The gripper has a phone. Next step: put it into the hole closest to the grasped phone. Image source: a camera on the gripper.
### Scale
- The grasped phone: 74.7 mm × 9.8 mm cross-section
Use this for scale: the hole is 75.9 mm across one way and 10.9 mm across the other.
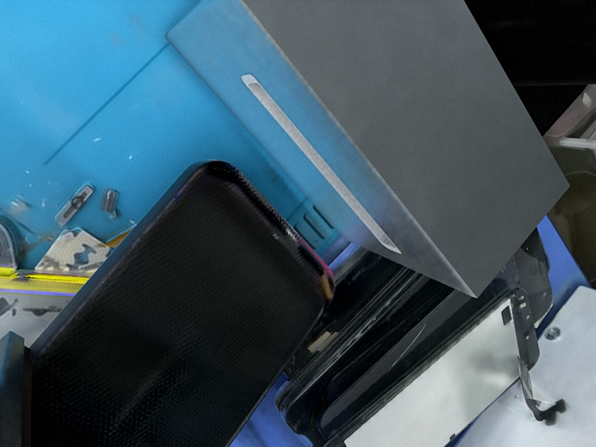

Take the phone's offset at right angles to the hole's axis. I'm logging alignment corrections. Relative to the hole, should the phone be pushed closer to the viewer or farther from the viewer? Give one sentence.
It should be pushed closer to the viewer.

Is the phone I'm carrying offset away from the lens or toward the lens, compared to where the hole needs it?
It's offset away from the lens.

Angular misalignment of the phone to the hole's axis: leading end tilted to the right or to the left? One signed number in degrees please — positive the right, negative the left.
-5

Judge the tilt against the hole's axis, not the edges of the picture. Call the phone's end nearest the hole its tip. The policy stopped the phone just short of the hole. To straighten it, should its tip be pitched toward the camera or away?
Its tip should be pitched toward the camera.

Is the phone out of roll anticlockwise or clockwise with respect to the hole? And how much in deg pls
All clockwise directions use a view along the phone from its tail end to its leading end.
Clockwise, 8 degrees

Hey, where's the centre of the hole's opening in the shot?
(326, 171)

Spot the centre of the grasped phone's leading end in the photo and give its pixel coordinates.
(282, 221)

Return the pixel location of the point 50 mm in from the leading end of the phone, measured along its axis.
(188, 341)

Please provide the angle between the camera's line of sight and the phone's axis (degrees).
75 degrees

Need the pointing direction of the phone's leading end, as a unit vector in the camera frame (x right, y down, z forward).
[0.59, -0.76, 0.28]

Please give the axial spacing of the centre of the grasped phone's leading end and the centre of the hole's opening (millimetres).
20.7 mm

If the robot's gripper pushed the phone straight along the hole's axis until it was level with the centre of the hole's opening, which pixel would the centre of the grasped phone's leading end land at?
(323, 178)

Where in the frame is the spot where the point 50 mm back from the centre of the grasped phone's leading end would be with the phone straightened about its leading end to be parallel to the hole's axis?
(180, 331)
